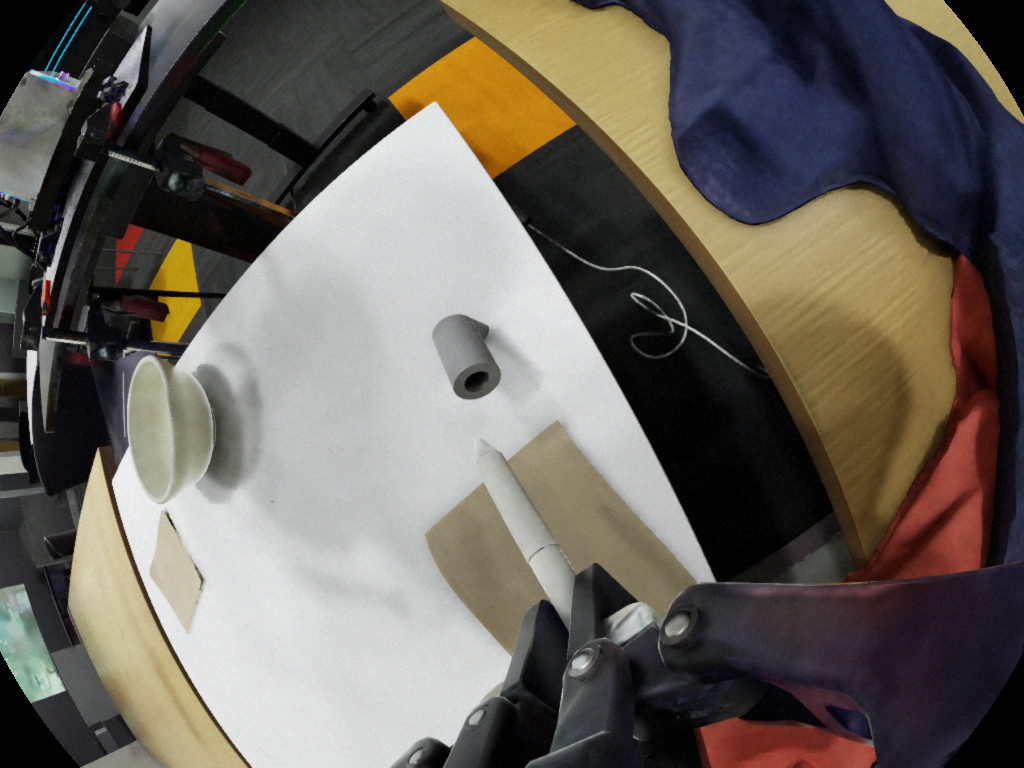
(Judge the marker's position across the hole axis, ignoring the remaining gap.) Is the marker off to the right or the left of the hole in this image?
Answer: The left

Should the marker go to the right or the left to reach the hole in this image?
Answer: The right

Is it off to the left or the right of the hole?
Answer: left

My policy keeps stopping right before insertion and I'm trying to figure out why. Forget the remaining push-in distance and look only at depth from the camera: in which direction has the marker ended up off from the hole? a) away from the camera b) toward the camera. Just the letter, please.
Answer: b

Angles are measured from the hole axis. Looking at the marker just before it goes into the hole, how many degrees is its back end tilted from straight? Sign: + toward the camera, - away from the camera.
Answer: +9°

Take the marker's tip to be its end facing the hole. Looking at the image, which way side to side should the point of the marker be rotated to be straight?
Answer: Right

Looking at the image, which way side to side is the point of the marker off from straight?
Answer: Left
